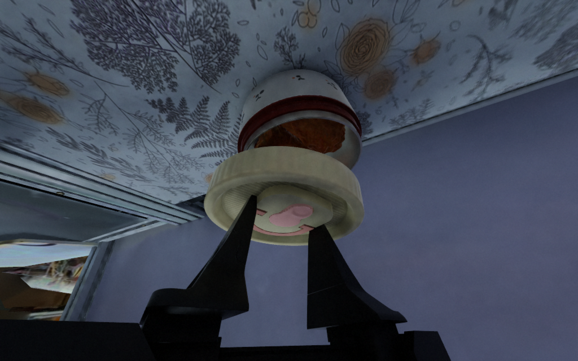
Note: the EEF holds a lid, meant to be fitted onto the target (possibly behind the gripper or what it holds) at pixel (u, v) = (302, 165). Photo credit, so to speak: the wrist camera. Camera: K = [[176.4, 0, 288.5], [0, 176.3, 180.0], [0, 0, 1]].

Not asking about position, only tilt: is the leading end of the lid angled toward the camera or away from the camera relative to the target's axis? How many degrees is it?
away, 6°
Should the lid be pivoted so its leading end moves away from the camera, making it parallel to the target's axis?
no
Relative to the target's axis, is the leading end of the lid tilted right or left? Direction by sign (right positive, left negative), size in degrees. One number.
9
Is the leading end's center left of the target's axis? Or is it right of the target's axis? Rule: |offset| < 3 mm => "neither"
left
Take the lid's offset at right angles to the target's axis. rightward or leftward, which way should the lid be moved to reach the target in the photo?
rightward
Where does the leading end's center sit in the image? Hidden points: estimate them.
(285,199)
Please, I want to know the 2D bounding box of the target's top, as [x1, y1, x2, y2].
[242, 116, 362, 192]
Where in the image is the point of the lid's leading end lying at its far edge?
(291,227)
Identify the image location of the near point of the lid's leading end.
(273,145)
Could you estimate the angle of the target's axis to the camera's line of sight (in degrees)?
54°
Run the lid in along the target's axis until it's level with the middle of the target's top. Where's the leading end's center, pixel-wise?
(281,167)
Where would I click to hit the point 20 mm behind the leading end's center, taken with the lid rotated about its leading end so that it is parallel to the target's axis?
(287,222)
